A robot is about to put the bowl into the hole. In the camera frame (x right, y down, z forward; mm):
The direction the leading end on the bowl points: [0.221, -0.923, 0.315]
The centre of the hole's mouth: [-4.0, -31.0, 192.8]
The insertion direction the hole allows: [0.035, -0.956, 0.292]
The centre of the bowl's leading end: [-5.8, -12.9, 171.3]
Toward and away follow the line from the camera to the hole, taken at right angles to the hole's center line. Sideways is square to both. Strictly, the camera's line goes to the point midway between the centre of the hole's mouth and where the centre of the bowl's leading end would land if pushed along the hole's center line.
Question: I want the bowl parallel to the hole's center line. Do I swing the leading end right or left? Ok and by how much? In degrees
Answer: 11° left

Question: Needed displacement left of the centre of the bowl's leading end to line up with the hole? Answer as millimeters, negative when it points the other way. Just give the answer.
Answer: -1.7

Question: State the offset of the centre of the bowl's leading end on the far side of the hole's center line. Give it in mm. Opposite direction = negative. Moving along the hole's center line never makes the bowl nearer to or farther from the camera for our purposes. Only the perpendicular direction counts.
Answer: -15.3

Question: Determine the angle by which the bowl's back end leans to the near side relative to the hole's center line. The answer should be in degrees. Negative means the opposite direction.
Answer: 1
